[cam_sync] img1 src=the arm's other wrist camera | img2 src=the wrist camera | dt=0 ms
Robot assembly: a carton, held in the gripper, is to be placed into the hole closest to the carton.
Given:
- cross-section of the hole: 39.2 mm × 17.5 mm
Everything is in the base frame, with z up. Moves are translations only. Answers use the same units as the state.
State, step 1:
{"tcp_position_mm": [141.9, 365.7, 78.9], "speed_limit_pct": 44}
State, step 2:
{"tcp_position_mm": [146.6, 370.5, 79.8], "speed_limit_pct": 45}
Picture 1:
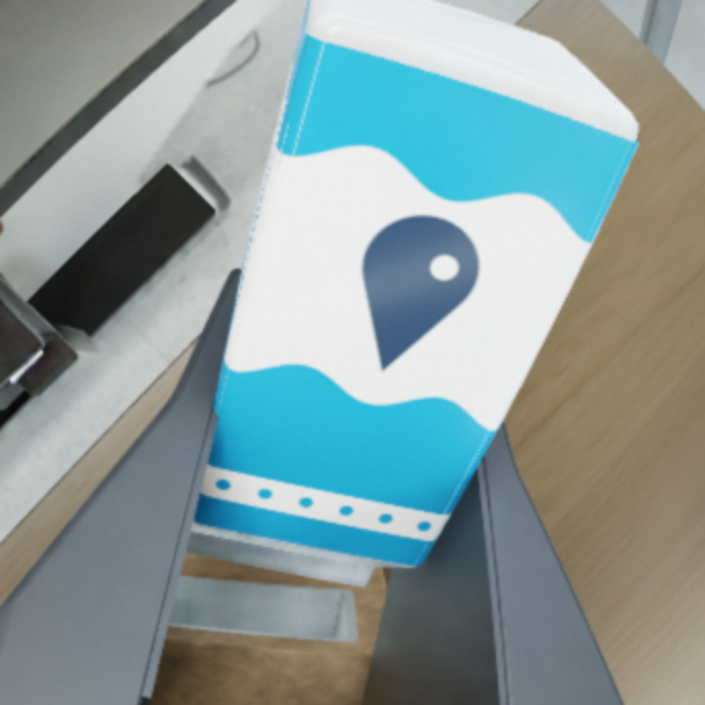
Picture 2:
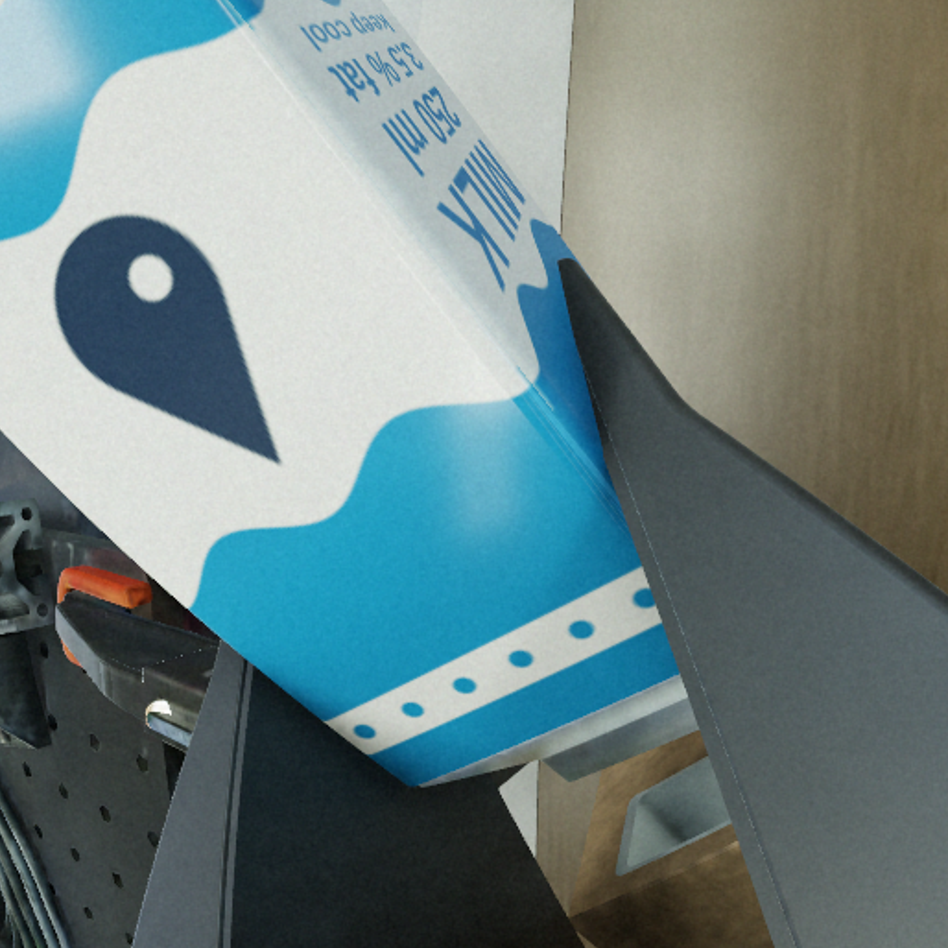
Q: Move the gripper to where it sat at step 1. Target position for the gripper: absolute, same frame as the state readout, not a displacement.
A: [141.9, 365.7, 78.9]
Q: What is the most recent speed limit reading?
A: 45%
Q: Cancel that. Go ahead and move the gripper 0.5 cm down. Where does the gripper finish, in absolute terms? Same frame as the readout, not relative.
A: [146.6, 370.5, 74.8]
